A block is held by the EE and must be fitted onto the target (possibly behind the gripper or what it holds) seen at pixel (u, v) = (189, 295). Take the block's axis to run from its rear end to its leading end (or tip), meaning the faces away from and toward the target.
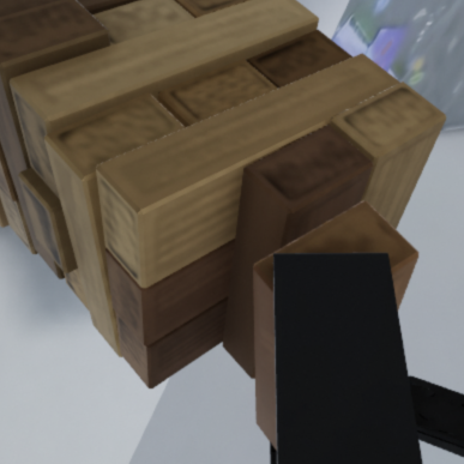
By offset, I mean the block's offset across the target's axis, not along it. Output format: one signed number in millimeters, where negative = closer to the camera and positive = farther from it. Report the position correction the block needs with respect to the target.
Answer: 2.7

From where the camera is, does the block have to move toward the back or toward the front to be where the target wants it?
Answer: back

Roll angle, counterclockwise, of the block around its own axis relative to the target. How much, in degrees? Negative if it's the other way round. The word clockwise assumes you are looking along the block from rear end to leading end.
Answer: 7

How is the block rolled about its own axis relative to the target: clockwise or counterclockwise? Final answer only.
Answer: Counterclockwise

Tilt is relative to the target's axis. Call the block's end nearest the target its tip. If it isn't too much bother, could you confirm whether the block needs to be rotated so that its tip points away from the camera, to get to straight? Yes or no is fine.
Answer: No

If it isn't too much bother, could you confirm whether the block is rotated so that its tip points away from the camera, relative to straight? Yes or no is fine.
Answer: Yes

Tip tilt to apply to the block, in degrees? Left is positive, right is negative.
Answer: +4°

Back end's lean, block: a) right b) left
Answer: b
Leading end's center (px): (299, 331)
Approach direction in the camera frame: [-0.67, -0.67, 0.32]
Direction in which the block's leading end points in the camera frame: [-0.61, -0.69, 0.39]

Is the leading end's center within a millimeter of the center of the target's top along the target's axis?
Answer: No
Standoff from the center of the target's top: 23.0 mm
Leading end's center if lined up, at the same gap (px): (260, 373)
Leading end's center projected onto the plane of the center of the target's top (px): (225, 255)
